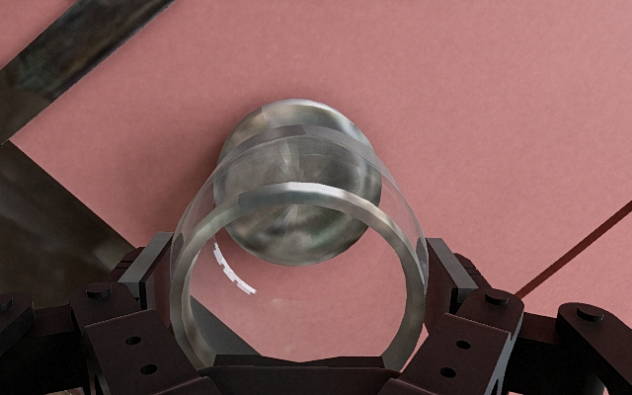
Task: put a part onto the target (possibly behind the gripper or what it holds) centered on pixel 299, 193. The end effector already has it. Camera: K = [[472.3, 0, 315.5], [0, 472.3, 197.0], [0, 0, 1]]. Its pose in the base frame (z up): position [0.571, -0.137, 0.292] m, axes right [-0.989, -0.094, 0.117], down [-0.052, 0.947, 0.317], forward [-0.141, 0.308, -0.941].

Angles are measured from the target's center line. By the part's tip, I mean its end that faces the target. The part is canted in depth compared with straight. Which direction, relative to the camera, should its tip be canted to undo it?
Toward the camera
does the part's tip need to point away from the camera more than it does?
no
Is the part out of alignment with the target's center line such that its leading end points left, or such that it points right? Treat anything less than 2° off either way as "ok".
right
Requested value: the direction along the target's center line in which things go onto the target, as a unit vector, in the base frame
[0.00, 0.00, -1.00]
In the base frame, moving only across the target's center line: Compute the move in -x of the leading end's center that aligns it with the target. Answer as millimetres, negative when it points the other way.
-0.4
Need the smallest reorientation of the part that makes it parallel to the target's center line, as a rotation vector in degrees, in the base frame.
[0, -6, 0]
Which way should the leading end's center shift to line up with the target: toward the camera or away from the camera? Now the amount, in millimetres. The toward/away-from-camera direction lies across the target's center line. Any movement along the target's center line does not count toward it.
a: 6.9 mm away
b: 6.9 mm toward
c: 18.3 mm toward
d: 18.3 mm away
b
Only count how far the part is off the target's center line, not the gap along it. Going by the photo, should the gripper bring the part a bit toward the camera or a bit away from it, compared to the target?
A bit toward the camera, 6.9 mm.
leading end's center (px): (302, 222)
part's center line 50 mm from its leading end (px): (298, 287)
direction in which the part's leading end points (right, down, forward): [-0.01, -0.32, 0.95]
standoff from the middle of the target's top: 13.1 mm
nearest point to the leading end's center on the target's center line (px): (302, 204)
